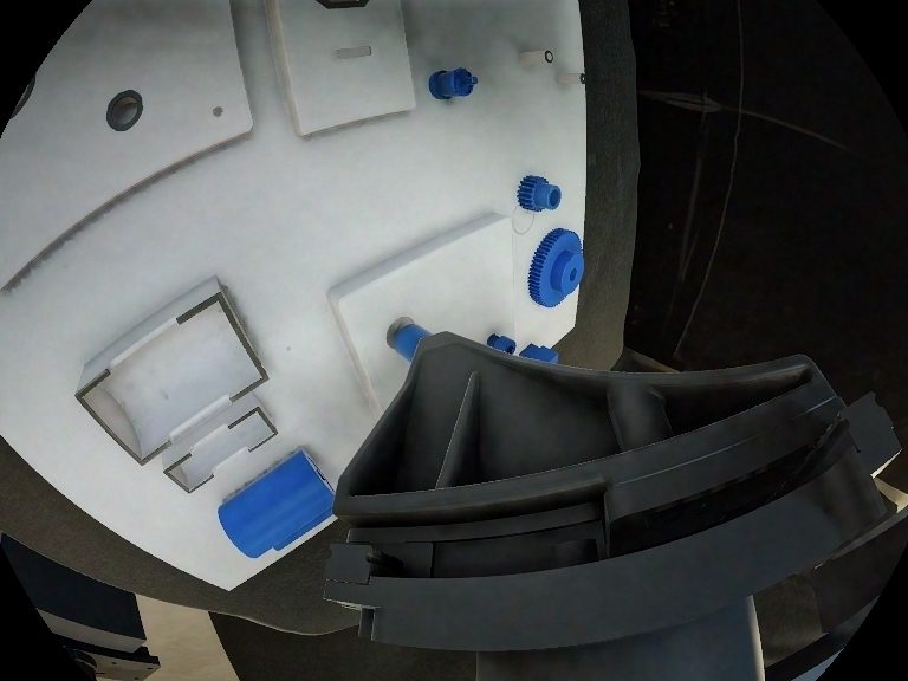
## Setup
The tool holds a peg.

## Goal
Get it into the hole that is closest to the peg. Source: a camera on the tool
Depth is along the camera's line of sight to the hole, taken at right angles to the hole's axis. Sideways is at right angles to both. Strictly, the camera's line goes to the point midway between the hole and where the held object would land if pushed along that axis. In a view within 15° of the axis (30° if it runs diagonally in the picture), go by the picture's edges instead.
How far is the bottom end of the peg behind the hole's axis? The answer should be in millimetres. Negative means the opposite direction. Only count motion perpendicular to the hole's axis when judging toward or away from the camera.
-3.3

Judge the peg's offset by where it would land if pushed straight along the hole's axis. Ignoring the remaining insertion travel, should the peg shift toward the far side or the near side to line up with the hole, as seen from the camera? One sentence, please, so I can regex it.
It should shift toward the far side.

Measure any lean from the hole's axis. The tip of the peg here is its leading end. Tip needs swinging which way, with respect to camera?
Toward the camera.

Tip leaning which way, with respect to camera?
Away from the camera.

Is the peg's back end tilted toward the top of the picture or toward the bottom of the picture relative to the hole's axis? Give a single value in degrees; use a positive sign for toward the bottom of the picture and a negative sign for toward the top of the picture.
-1

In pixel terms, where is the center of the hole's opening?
(401, 333)

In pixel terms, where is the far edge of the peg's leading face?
(421, 349)

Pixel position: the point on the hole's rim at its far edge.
(411, 340)

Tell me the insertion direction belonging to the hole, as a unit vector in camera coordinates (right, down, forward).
[-0.67, -0.42, 0.62]

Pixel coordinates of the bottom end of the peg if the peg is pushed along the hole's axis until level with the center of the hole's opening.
(396, 331)

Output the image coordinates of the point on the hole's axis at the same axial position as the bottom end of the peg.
(414, 342)
